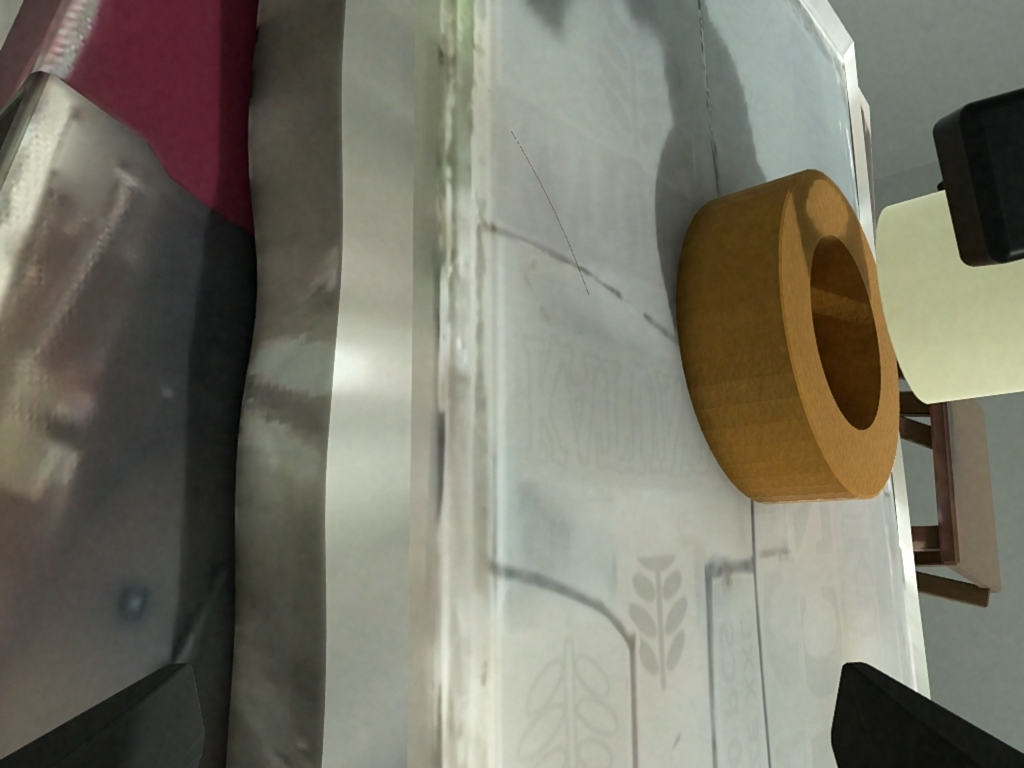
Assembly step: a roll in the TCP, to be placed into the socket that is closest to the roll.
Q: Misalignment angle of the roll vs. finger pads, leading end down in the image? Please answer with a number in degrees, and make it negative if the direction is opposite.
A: 0

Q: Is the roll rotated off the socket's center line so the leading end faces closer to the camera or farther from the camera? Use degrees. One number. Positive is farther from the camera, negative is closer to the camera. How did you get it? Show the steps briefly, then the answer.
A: If it were straight, the roll would be seen about 77° from end-on
It's seen about 77° from end-on
Its rear end leans 77 - 77 = 0°
Answer: 0

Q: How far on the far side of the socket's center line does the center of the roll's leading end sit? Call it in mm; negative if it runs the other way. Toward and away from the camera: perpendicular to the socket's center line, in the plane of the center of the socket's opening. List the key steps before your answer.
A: Leading end at [909, 304], socket at [848, 331]
Gap along the axis ≈ 24.8 mm
Pushed straight in, it lands at [849, 316]
Its miss has a component of 3.9 px farther from the camera
Scale that way ≈ 0.69 px/mm
Offset = 3.9 / 0.69 = 5.7 mm
Answer: 5.7

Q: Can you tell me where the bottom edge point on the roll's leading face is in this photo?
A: [930, 402]

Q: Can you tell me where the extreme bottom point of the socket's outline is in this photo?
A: [867, 429]

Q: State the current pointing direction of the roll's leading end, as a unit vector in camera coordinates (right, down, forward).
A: [-0.75, 0.16, 0.64]

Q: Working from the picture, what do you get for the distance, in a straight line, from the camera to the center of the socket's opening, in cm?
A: 37.9 cm

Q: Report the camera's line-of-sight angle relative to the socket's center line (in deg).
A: 74
